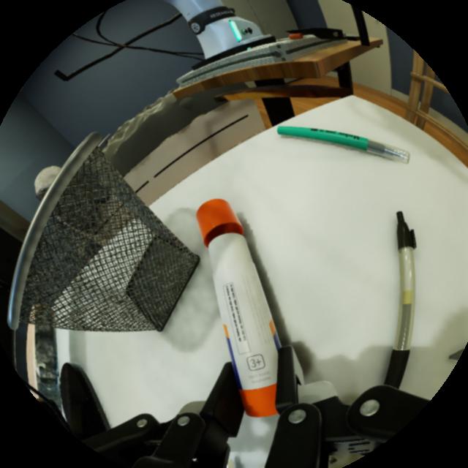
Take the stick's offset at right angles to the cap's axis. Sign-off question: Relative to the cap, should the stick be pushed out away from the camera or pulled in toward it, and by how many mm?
In toward the camera, 2.8 mm

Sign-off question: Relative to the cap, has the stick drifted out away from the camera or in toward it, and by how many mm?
Out away from the camera, 2.8 mm

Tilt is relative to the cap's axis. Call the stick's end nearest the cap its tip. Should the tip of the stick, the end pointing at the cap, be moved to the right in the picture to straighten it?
No

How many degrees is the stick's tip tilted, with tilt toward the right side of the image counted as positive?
7°
